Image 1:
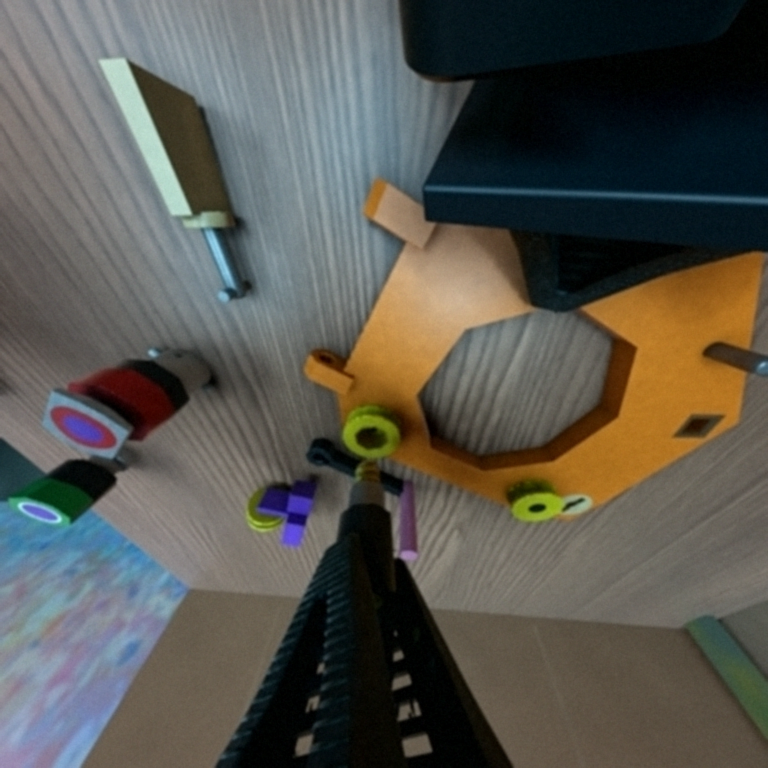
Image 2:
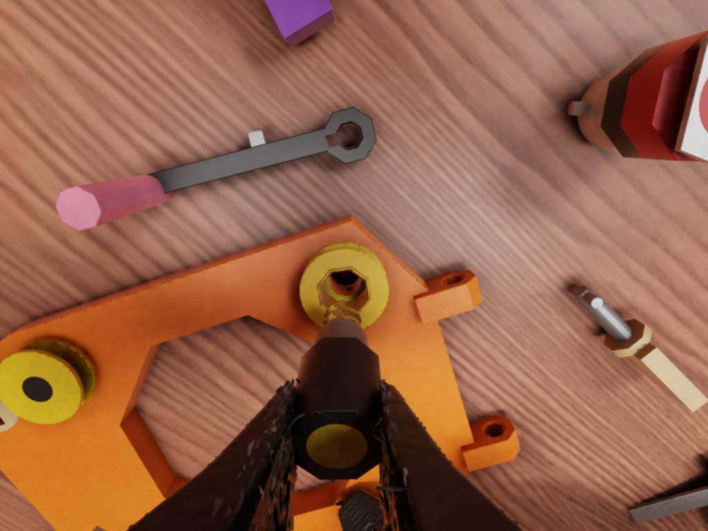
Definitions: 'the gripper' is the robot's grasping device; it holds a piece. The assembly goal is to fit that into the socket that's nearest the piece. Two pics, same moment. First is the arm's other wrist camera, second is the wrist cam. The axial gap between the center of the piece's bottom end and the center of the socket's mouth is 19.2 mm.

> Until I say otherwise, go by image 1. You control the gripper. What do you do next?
Tilt the piece's back end 4.8° to the left and 5.2° away from the viewer, pivoting on its leading end. Then guide it straight in.
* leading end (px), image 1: (368, 466)
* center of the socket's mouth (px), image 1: (371, 439)
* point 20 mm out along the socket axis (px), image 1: (367, 467)
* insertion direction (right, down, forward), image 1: [0.06, -0.53, 0.85]
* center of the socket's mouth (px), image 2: (344, 292)
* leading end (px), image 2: (342, 314)
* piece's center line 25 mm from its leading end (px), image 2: (340, 362)
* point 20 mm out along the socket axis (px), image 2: (343, 314)
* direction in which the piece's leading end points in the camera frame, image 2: [0.00, -0.41, 0.91]
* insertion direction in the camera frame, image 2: [-0.01, -0.30, 0.95]
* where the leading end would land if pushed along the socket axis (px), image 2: (343, 293)
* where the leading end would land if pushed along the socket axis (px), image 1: (371, 439)
